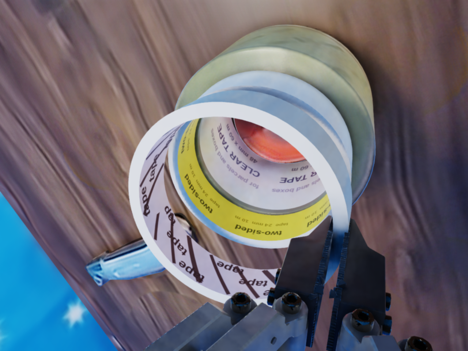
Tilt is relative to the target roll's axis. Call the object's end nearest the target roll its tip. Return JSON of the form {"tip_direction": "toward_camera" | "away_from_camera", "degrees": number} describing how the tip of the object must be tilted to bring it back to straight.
{"tip_direction": "toward_camera", "degrees": 5}
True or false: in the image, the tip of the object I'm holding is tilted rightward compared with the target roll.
True
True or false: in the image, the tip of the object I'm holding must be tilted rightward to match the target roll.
False
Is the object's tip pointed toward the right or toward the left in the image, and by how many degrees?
Toward the right, 6°
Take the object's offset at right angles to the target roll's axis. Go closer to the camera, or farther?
Farther.
